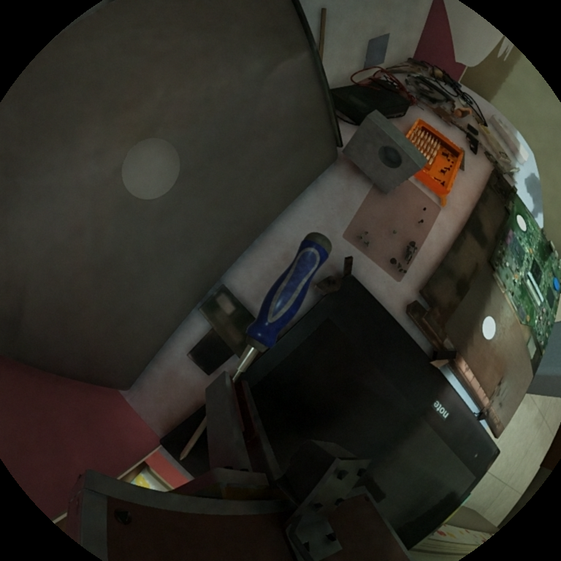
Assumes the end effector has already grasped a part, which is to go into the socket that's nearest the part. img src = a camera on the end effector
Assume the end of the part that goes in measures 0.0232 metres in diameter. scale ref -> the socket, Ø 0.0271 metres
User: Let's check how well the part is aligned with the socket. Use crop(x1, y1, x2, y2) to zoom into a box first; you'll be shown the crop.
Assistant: crop(190, 60, 470, 340)
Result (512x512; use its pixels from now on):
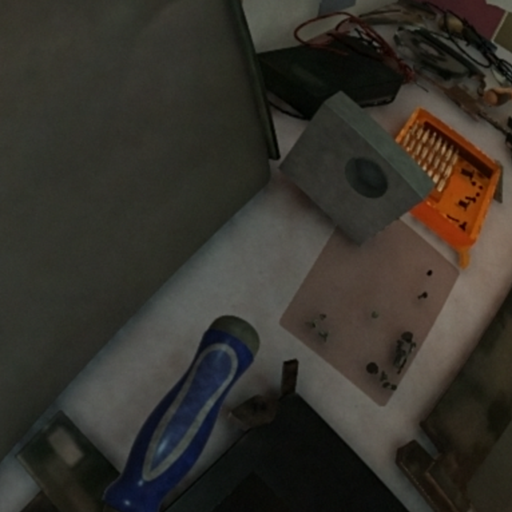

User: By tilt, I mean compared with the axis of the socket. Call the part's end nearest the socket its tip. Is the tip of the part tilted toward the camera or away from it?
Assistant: away

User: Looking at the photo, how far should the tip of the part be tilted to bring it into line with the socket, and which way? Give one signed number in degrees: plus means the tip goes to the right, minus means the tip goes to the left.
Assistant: 10°
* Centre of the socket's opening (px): [365, 177]
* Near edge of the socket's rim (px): [378, 164]
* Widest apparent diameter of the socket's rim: 49 px
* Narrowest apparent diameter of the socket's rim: 34 px
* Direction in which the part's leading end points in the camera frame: [0.52, -0.81, 0.26]
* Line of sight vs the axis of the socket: 40 deg
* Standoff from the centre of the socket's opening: 122.9 mm
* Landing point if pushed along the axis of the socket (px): [373, 184]
